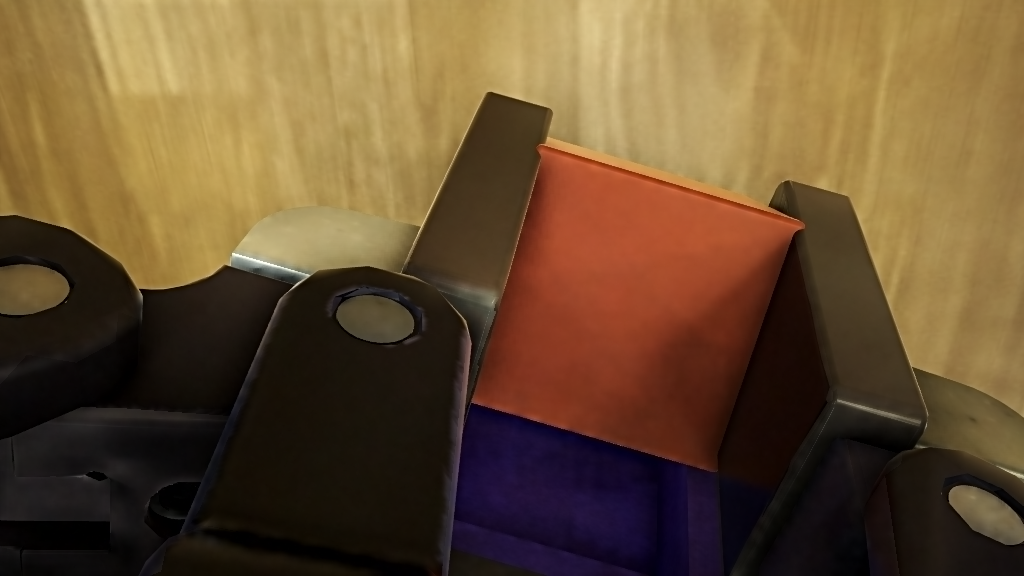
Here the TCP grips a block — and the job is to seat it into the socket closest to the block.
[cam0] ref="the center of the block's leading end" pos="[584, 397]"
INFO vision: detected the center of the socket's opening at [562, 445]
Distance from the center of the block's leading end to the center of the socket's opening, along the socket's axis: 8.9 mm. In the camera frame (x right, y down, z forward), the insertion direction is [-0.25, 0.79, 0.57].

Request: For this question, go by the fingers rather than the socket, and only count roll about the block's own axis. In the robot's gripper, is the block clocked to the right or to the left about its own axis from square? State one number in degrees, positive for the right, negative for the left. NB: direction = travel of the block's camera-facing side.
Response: 1

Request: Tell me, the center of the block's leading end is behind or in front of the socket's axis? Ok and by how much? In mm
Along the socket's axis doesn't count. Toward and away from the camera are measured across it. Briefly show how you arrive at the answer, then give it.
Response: Leading end at [584, 397], socket at [562, 445]
Gap along the axis ≈ 8.9 mm
Pushed straight in, it lands at [561, 453]
Its miss has a component of 8.3 px toward the viewer
Scale that way ≈ 5.99 px/mm
Offset = 8.3 / 5.99 = 1.4 mm
=> In front, 1.4 mm

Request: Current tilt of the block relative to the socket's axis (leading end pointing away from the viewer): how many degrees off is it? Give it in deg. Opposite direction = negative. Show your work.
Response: If it were straight, the block would be seen about 51° from end-on
It's seen about 74° from end-on
Its tail end leans 74 - 51 = 23° away from the viewer, so its leading end points toward the viewer
=> -23

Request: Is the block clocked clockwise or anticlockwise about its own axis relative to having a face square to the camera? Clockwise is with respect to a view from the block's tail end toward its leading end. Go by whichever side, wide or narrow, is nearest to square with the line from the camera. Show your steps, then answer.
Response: Across its leading end, its midline runs from [471, 364] to [696, 429]
Square to the camera, that would run from [473, 360] to [698, 434]
So it's rolled about 8° anticlockwise
=> Anticlockwise
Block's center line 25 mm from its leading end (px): [655, 174]
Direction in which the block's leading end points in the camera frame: [-0.28, 0.94, 0.20]
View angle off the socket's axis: 48 degrees
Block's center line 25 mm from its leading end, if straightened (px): [662, 203]
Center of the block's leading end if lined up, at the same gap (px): [585, 388]
